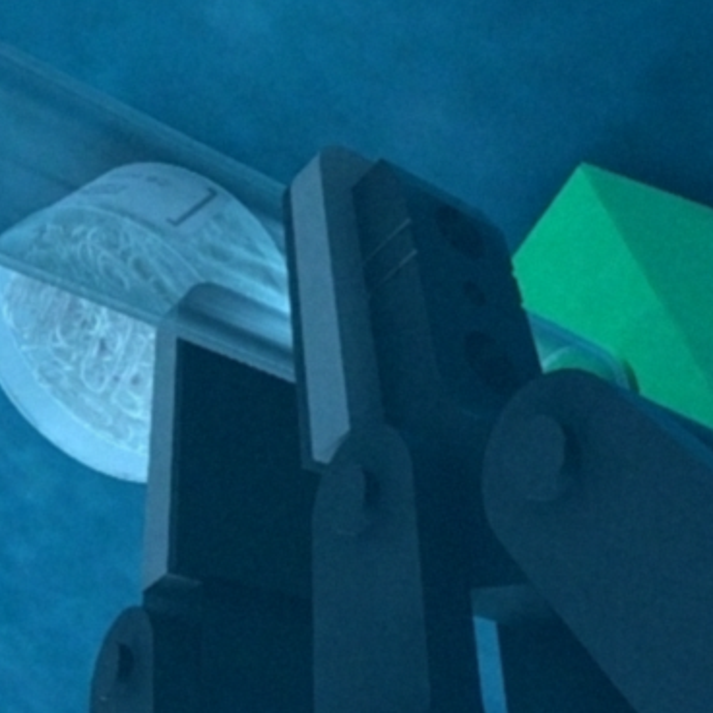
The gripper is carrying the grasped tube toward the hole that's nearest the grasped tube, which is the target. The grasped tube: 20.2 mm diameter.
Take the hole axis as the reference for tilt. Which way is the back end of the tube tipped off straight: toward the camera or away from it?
The back end is tipped toward the camera.
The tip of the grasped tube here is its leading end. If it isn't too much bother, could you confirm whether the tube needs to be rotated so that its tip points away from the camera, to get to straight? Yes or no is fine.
No
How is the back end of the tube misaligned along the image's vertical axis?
Tilted up
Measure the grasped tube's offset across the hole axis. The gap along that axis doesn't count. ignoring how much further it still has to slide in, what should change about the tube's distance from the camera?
make it closer
